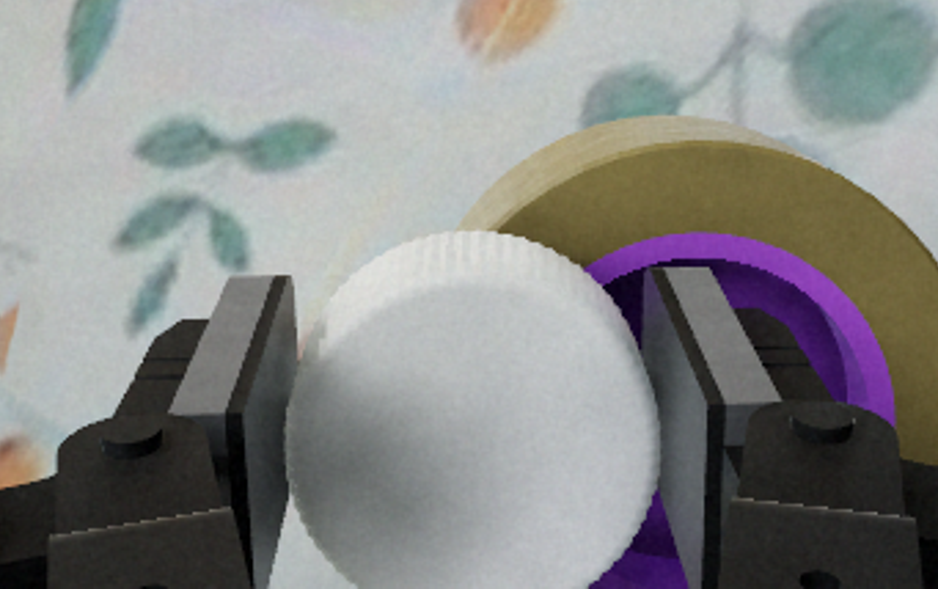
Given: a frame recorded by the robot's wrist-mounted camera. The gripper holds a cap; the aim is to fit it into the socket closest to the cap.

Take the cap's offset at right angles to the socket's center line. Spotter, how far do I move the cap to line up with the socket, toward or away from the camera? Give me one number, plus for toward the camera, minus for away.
-11.1 mm
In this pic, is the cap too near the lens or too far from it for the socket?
Too near
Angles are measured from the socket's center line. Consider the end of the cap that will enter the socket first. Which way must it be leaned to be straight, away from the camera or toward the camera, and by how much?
Away from the camera, 4°
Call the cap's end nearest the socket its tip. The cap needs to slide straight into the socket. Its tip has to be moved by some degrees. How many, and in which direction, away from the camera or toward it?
4 degrees, away from the camera.
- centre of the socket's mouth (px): [696, 428]
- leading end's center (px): [470, 398]
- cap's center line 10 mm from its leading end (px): [472, 431]
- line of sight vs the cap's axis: 21 deg
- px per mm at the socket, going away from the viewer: 8.1
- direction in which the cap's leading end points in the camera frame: [-0.01, -0.19, 0.98]
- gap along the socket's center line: 2.6 mm
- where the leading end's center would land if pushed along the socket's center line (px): [470, 391]
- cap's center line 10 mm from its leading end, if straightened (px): [470, 425]
